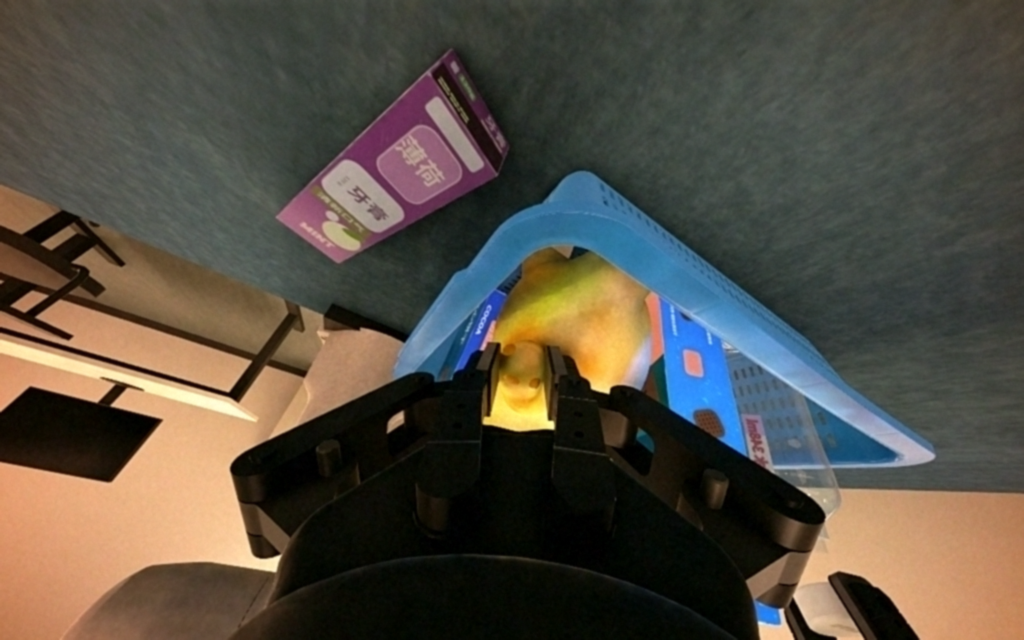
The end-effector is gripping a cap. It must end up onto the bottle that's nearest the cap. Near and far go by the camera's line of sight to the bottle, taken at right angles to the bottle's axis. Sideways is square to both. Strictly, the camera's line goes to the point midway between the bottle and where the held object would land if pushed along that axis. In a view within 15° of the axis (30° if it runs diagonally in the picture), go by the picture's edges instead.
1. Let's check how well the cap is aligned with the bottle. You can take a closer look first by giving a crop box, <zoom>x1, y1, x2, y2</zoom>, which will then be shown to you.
<zoom>740, 460, 920, 640</zoom>
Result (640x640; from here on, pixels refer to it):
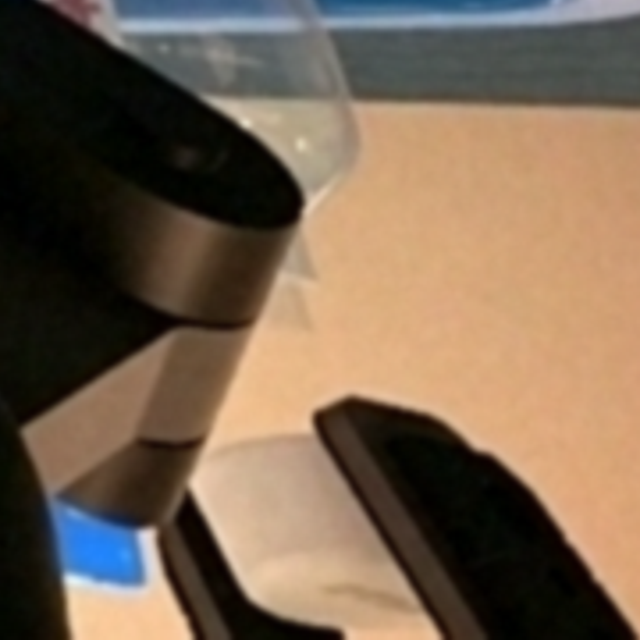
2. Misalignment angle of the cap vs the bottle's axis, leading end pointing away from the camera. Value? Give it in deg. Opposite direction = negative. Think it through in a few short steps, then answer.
If it were straight, the cap would be seen about 90° from end-on
It's seen about 74° from end-on
Its rear end leans 90 - 74 = 16° closer to the camera, so its leading end points farther from the camera
Final answer: 16
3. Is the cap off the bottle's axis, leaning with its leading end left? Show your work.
Leading end at [303, 469]
10 mm back along its center line: [348, 545]
If it were straight, that would be at [325, 545]
The difference has a component of 25.7 px right
At about 8.58 px/mm, that's 25.7 / 8.58 = 3.0 mm
Its rear end leans asin(3.0 / 10) = 17° that way, so its leading end points left
Final answer: yes
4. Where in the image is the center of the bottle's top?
[208, 314]
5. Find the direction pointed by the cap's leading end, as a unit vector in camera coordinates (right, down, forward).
[0.12, -0.53, 0.84]
